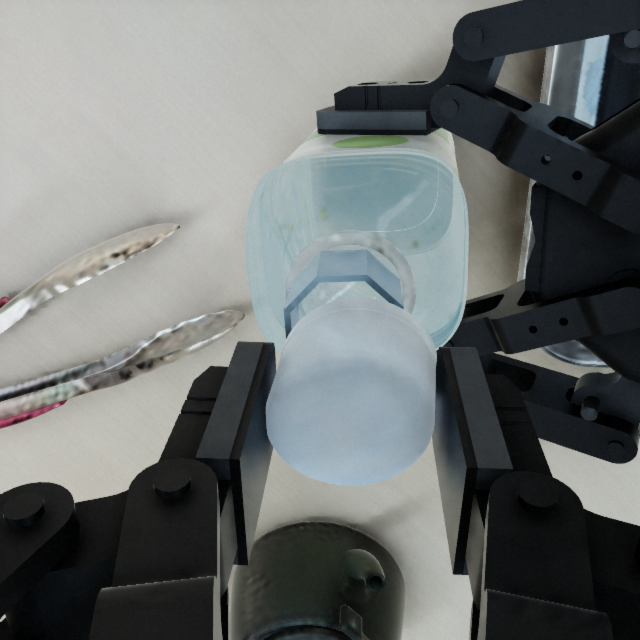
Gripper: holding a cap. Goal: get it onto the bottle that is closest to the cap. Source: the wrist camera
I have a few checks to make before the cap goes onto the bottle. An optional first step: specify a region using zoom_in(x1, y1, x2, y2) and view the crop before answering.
zoom_in(190, 140, 490, 440)
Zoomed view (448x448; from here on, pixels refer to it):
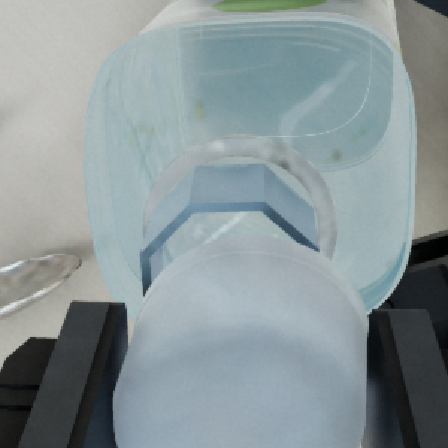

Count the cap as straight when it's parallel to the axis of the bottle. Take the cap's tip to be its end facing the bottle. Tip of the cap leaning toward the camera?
Yes

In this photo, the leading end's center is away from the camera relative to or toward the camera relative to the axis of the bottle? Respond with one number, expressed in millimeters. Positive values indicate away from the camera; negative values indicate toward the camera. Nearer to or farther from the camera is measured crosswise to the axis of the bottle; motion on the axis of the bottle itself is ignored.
3.6
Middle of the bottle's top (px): [231, 285]
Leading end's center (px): [252, 333]
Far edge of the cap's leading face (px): [249, 420]
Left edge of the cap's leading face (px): [137, 329]
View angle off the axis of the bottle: 25°
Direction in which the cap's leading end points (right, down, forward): [0.06, -0.54, 0.84]

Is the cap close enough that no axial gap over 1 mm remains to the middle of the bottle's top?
No
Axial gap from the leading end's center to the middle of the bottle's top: 7.8 mm
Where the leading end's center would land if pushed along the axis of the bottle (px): [252, 307]
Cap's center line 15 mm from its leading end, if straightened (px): [252, 389]
